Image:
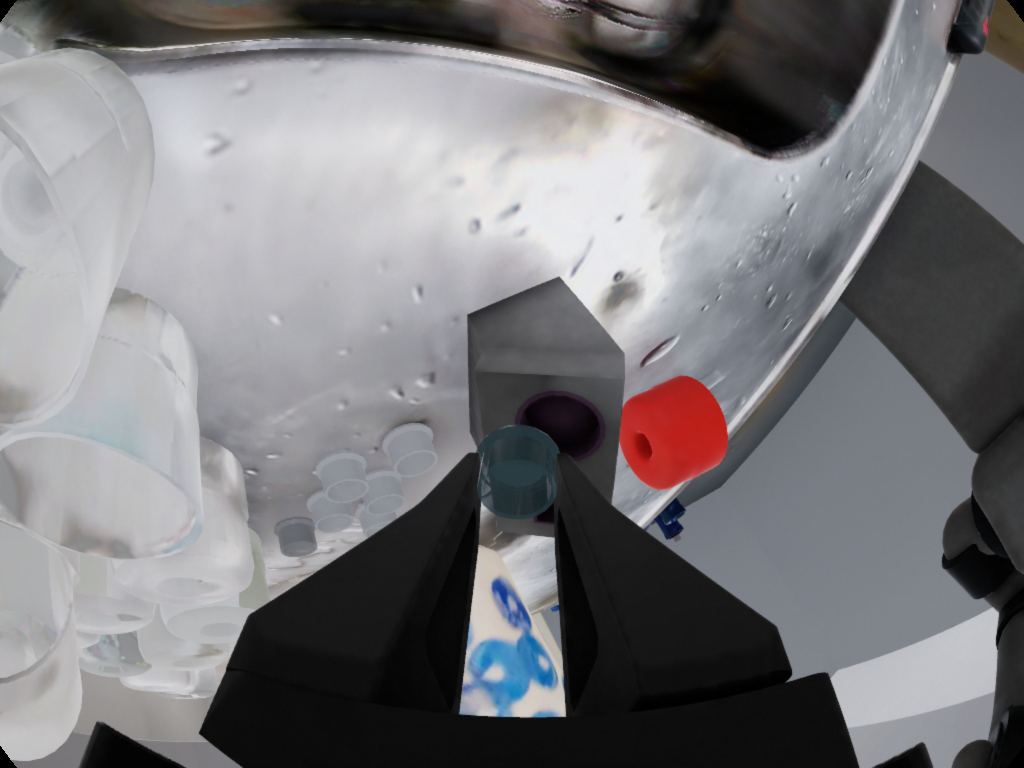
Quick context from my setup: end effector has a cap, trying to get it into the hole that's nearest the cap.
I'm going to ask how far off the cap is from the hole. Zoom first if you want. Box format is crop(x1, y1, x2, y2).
crop(440, 330, 670, 560)
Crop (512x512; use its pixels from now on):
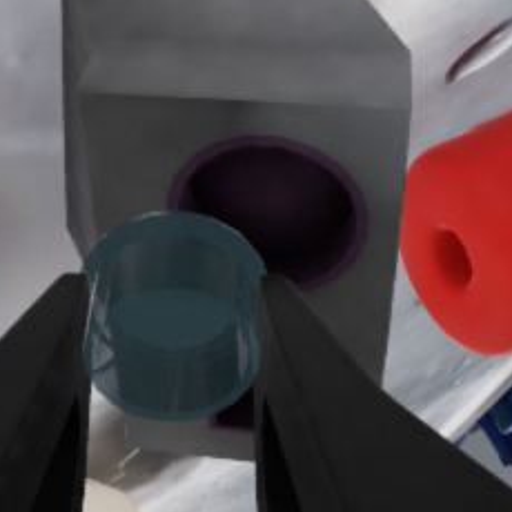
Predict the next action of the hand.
Tilt the cap's back end 9 degrees to the left and 9 degrees away from the viewer, pivoting on its leading end. Shift the cap 9.3 mm to the right and 0.6 mm away from the viewer. Then push it straight in.
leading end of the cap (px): (173, 288)
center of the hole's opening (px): (266, 220)
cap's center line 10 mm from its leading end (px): (172, 341)
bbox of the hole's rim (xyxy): [178, 145, 356, 286]
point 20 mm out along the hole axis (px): (245, 325)
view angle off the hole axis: 39 degrees
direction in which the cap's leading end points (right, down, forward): [0.03, -0.45, 0.89]
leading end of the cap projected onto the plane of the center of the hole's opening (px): (199, 200)
